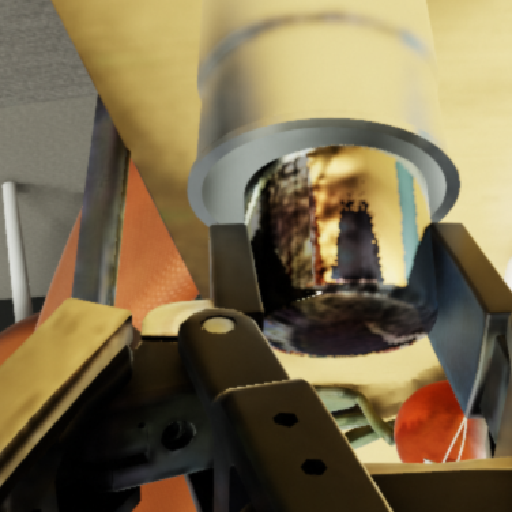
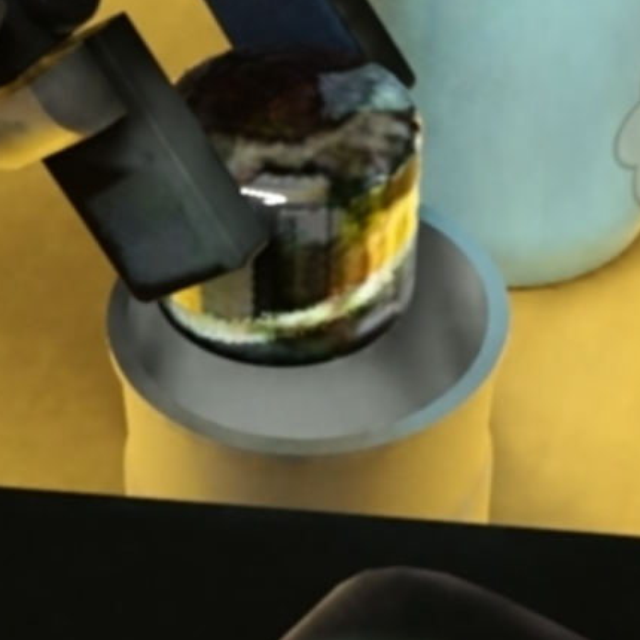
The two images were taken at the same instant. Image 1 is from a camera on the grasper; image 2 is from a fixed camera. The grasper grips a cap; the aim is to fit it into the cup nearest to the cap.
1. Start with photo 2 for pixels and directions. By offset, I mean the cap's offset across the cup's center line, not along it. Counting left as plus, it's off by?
4 mm
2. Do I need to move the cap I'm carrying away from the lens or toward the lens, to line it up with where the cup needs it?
I need to move it toward the lens.
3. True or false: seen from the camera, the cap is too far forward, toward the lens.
False
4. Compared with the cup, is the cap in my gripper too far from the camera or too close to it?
It's too far from the camera.
